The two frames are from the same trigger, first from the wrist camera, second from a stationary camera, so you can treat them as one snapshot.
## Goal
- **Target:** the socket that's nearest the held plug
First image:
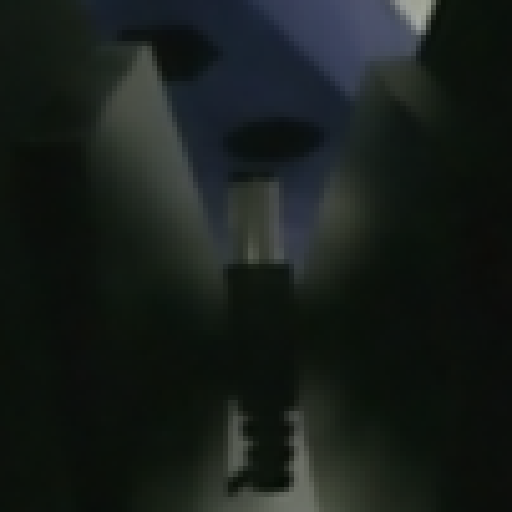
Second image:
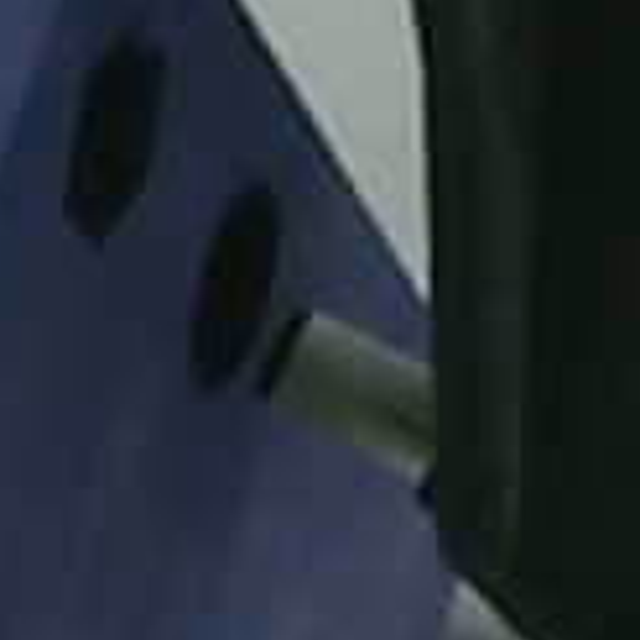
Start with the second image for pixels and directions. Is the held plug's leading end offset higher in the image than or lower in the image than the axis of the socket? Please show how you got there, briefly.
Leading end at (275, 348), socket at (236, 287)
Gap along the axis ≈ 3.5 mm
Pushed straight in, it lands at (215, 331)
Its miss has a component of 48.2 px down in the image
Scale that way ≈ 18.63 px/mm
Offset = 48.2 / 18.63 = 2.6 mm
=> lower
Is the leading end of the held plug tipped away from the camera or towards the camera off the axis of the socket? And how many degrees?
14 degrees towards
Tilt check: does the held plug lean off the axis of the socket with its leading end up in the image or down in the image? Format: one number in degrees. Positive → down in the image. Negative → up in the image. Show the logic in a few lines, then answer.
Leading end at (275, 348)
10 mm back along its center line: (444, 435)
If it were straight, that would be at (452, 397)
The difference has a component of 38.7 px down in the image
At about 19.18 px/mm, that's 38.7 / 19.18 = 2.0 mm
Its rear end leans asin(2.0 / 10) = 12° that way, so its leading end points up in the image
=> -12
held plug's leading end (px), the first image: (251, 173)
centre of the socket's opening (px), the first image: (274, 141)
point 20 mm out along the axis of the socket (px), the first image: (288, 313)
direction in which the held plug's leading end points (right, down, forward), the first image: [-0.06, -1.00, -0.02]
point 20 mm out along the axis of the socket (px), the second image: (591, 383)
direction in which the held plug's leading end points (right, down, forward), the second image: [-0.88, -0.45, 0.18]
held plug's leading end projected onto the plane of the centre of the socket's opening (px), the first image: (249, 145)
